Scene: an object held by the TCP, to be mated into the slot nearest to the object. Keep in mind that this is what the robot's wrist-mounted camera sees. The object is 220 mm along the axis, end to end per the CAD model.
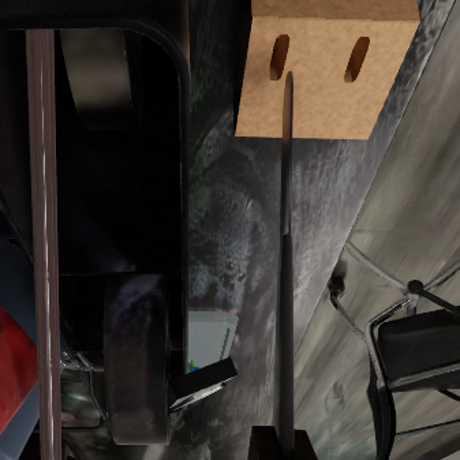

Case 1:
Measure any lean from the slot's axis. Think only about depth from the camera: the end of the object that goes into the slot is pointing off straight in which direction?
Away from the camera
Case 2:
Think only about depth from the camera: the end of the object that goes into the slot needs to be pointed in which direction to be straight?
Toward the camera
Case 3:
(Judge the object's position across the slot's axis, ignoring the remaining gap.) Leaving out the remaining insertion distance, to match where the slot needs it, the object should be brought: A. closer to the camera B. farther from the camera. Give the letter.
A
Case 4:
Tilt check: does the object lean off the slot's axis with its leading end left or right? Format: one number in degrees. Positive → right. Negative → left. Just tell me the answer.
3
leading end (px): (288, 78)
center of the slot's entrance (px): (278, 58)
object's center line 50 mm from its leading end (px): (287, 150)
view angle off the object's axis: 31°
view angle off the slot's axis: 38°
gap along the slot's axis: 11.0 mm
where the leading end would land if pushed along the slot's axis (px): (286, 60)
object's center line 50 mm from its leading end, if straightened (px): (294, 164)
